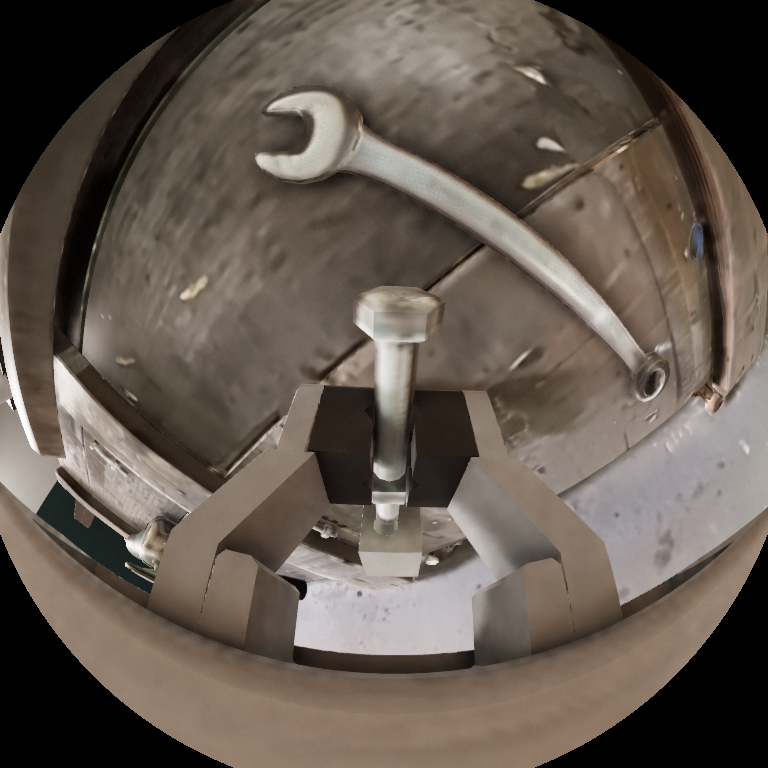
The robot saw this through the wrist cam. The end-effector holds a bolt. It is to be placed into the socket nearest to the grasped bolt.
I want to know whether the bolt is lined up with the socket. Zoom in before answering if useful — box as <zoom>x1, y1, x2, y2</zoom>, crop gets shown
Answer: <zoom>330, 440, 460, 570</zoom>
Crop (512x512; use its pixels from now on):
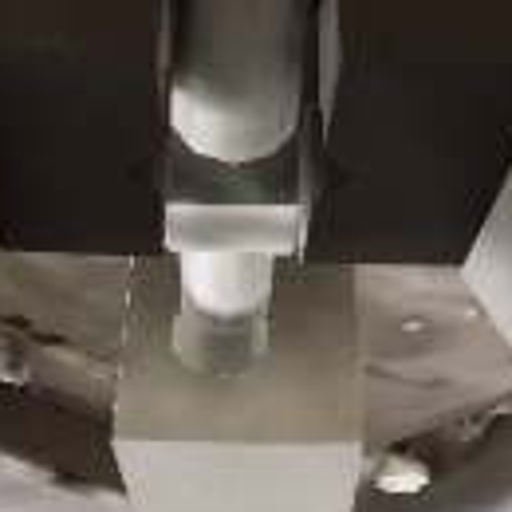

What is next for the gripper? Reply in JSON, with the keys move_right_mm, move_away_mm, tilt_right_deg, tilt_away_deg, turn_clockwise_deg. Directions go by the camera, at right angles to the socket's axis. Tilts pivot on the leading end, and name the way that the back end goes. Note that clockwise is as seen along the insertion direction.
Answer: {"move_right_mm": -0.5, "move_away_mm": -0.8, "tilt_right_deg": -4, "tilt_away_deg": 0, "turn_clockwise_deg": 0}

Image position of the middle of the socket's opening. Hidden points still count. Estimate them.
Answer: (220, 335)

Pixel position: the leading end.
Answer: (224, 302)

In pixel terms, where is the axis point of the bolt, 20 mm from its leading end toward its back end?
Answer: (233, 139)

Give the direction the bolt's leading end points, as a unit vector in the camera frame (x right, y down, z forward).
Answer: [-0.02, 0.83, 0.56]

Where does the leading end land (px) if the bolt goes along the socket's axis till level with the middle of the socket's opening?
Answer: (226, 325)
